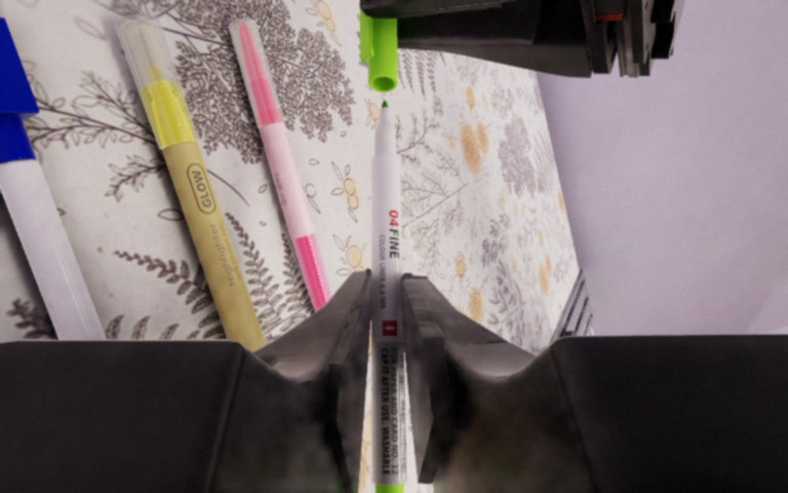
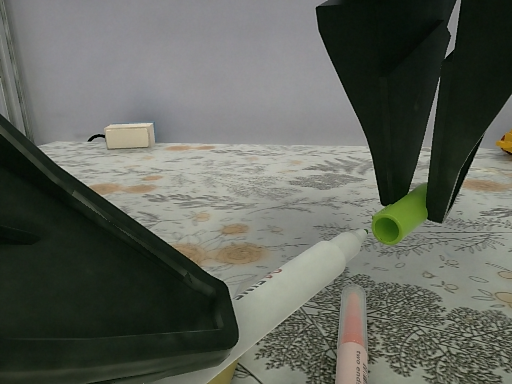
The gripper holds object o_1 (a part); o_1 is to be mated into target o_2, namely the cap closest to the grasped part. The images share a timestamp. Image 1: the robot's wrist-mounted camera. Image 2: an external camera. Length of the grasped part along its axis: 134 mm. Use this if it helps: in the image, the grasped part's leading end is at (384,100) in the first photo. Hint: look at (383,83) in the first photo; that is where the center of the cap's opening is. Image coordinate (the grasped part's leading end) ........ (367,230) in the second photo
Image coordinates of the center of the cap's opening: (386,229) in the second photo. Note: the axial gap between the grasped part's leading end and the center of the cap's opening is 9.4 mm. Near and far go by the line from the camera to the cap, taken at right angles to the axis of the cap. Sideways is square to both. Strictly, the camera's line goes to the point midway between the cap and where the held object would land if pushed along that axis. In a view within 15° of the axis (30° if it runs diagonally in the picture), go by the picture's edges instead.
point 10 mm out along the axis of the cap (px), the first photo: (383,107)
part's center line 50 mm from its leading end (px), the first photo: (386,233)
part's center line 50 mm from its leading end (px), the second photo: (269,301)
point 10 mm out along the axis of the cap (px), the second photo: (373,239)
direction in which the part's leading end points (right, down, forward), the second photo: [0.65, -0.25, 0.72]
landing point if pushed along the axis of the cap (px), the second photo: (379,221)
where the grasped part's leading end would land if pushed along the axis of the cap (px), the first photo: (384,78)
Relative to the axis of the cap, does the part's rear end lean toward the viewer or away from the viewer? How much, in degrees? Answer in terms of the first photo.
0°
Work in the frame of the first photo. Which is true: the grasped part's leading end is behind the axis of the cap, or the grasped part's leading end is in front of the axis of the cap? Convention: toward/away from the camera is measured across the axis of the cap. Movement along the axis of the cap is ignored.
in front
